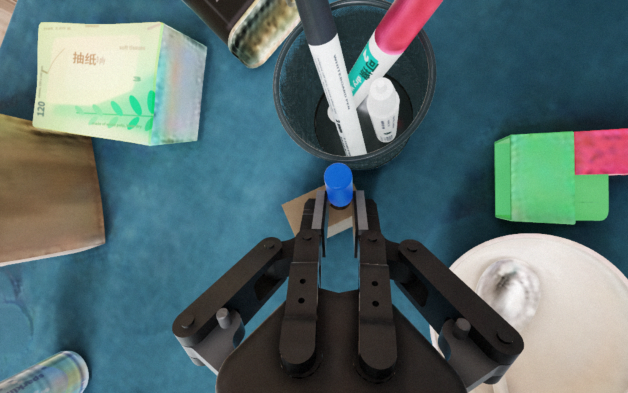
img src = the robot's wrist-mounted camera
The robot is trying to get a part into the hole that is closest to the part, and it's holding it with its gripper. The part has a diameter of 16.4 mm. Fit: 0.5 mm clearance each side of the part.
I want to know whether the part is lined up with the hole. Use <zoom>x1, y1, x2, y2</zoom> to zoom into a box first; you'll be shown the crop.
<zoom>290, 140, 390, 240</zoom>
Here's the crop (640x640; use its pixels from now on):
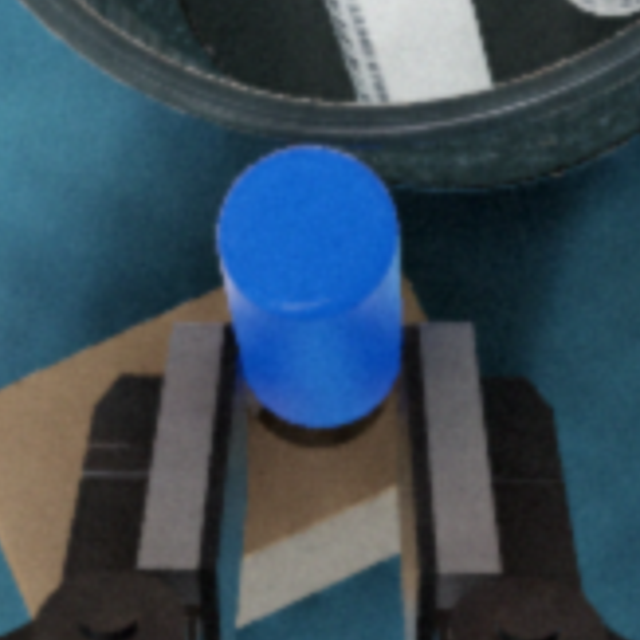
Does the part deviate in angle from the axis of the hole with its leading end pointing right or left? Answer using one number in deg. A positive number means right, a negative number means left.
1
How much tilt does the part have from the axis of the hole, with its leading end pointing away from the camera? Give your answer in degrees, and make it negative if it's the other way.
5
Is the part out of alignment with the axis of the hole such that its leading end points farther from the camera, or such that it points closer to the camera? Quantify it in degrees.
Farther, 5 degrees
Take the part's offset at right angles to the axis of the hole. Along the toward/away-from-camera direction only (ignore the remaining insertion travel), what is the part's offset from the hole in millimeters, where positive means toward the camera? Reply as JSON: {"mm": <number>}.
{"mm": 6}
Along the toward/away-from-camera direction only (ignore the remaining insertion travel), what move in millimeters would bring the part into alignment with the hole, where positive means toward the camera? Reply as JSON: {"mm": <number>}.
{"mm": -6}
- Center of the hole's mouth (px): [317, 375]
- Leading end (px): [320, 348]
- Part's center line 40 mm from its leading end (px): [307, 235]
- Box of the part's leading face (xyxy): [239, 269, 402, 427]
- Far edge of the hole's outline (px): [312, 305]
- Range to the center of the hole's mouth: 21.7 cm
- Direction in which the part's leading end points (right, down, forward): [0.11, 0.22, 0.97]
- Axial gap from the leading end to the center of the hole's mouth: 2.7 cm
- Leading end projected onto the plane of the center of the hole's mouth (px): [325, 421]
